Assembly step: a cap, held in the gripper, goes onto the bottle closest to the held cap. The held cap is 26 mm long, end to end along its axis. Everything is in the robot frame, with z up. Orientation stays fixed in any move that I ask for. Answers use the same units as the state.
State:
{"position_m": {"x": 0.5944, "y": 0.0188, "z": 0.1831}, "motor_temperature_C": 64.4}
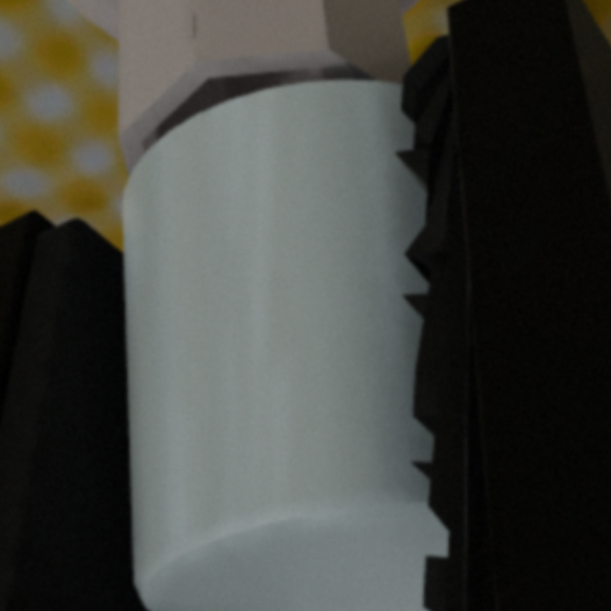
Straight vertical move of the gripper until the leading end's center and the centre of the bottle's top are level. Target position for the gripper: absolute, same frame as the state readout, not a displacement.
{"x": 0.5944, "y": 0.0188, "z": 0.1812}

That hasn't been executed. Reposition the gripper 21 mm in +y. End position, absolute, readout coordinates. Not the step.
{"x": 0.5944, "y": 0.0398, "z": 0.1831}

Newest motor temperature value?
64.4 C
